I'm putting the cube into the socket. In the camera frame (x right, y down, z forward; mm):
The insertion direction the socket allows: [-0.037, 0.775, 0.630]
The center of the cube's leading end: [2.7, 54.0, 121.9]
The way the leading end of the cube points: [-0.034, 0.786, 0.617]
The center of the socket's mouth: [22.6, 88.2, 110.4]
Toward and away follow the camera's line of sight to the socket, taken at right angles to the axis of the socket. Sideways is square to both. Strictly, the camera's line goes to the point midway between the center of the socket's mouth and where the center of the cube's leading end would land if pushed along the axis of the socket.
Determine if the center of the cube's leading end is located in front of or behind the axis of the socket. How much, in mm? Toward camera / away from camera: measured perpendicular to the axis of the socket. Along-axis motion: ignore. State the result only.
Behind, 21.1 mm
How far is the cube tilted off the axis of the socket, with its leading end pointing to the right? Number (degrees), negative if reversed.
0
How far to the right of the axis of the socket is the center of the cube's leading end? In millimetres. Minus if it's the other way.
-30.1
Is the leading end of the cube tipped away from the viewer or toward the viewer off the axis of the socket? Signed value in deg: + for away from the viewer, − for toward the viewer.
-1
